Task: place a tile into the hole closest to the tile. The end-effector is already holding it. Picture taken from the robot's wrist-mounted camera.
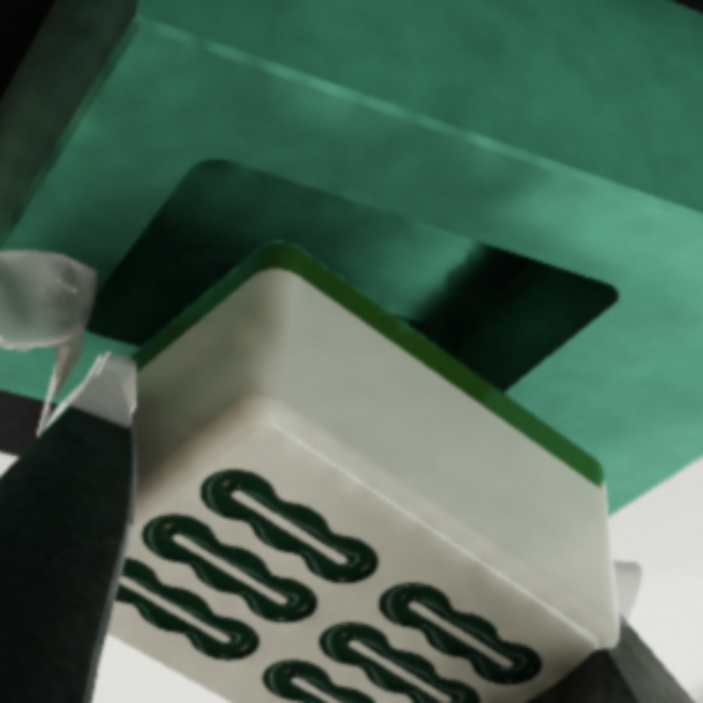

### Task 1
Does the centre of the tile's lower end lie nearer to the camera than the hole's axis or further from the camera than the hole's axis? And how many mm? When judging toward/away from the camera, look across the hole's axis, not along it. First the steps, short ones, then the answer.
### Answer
Leading end at (338, 438), hole at (343, 309)
Gap along the axis ≈ 10.3 mm
Pushed straight in, it lands at (341, 348)
Its miss has a component of 38.1 px further from the camera
Scale that way ≈ 5.17 px/mm
Offset = 38.1 / 5.17 = 7.4 mm
Answer: 7.4 mm further
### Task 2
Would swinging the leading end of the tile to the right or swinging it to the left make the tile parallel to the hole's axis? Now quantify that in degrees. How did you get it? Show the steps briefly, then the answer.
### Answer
Leading end at (338, 438)
20 mm back along its center line: (325, 605)
If it were straight, that would be at (330, 636)
The difference has a component of 5.7 px to the left
At about 11.13 px/mm, that's 5.7 / 11.13 = 0.5 mm
Its rear end leans asin(0.5 / 20) = 1° that way, so its leading end points to the right
Answer: 1° left
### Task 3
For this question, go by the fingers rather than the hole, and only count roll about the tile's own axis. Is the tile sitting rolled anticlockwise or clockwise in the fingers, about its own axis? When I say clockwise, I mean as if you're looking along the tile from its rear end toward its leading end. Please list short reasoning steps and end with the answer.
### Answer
Across its leading end, its midline runs from (162, 322) to (495, 542)
Square in the fingers, that would run from (135, 352) to (525, 518)
So it's rolled about 13° clockwise
Answer: Clockwise
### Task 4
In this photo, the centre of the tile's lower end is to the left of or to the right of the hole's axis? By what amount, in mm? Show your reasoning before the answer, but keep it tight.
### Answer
Leading end at (338, 438), hole at (343, 309)
Gap along the axis ≈ 10.3 mm
Pushed straight in, it lands at (341, 348)
Its miss has a component of 0.8 px to the left
Scale that way ≈ 9.95 px/mm
Offset = 0.8 / 9.95 = 0.1 mm
Answer: 0.1 mm left
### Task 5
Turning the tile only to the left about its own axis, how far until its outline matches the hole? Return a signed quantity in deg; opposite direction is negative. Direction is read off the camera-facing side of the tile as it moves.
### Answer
14
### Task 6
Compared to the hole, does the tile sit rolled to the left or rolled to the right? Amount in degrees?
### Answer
14° right
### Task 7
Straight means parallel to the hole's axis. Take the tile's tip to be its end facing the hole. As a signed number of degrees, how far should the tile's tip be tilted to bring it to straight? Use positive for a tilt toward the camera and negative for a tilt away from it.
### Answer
+16°
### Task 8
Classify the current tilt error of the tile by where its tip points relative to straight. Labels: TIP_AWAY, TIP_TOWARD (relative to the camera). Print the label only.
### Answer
TIP_AWAY
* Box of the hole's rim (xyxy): [71, 151, 630, 433]
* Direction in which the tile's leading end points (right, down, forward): [0.04, -0.60, 0.80]
